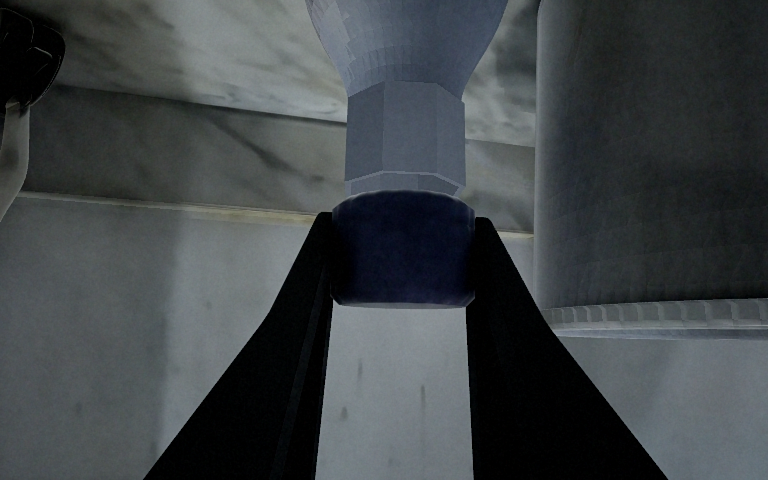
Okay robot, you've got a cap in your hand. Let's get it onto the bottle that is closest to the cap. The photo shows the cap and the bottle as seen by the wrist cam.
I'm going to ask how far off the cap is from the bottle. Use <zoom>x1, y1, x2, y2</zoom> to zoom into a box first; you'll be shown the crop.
<zoom>310, 130, 540, 360</zoom>
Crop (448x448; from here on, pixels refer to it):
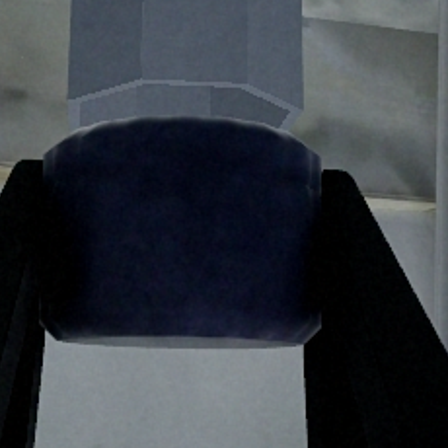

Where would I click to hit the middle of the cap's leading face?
(181, 150)

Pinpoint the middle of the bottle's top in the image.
(181, 120)

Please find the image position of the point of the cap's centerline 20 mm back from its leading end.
(179, 310)

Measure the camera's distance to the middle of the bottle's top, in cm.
11.3 cm

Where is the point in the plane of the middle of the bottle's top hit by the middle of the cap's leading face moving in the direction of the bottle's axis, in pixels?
(181, 131)

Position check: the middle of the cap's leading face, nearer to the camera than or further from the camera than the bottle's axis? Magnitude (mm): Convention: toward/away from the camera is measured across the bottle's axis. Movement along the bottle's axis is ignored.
further, 4.3 mm

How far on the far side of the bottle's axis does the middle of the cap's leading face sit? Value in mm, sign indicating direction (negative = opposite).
4.3

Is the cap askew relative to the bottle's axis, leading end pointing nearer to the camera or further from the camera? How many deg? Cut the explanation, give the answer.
nearer, 1°

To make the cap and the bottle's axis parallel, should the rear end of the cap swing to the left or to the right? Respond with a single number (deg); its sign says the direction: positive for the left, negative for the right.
0

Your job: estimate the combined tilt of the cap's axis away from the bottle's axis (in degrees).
1°
